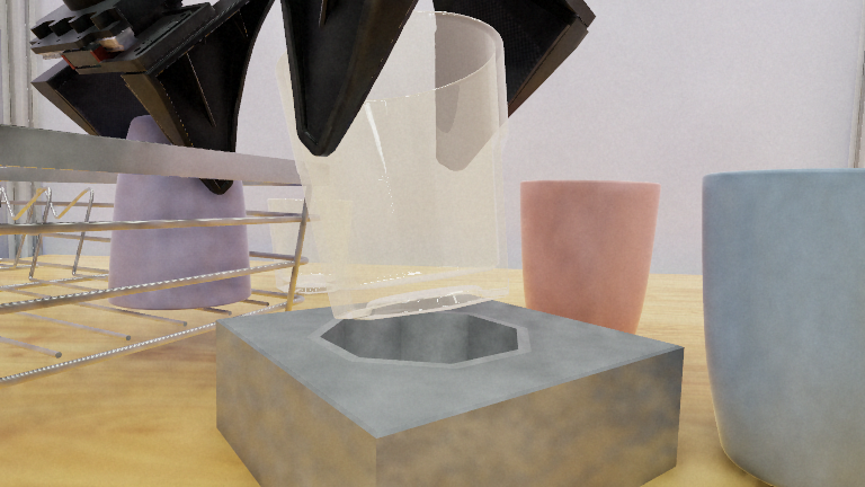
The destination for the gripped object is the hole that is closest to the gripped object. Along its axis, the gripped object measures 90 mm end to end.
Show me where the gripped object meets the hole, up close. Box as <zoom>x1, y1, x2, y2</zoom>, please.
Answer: <zoom>190, 0, 670, 480</zoom>
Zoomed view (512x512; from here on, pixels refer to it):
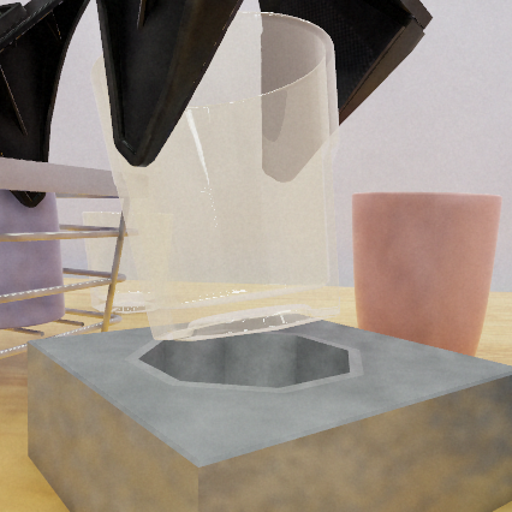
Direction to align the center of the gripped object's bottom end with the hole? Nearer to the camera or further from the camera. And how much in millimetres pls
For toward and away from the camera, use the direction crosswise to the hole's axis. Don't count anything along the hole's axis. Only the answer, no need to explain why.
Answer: 0.0 mm
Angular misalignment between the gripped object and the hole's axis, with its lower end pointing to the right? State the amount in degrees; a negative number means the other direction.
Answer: 10
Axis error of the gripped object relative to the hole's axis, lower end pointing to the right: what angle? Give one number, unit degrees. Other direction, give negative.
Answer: 10
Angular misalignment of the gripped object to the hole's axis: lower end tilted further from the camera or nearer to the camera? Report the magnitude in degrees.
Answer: Nearer, 6°
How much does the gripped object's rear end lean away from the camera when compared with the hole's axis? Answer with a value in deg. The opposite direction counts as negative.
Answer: 6
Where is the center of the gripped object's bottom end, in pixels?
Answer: (250, 323)
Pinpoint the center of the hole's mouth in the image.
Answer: (248, 354)
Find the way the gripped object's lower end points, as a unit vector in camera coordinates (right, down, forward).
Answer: [0.14, 0.99, -0.02]
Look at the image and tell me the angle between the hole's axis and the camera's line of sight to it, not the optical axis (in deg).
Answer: 75°
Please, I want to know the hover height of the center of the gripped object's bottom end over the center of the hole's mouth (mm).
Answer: 10.8 mm
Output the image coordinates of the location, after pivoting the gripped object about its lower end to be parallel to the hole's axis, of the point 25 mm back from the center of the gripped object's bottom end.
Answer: (252, 252)
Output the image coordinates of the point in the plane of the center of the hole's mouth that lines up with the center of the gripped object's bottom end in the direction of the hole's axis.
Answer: (249, 354)
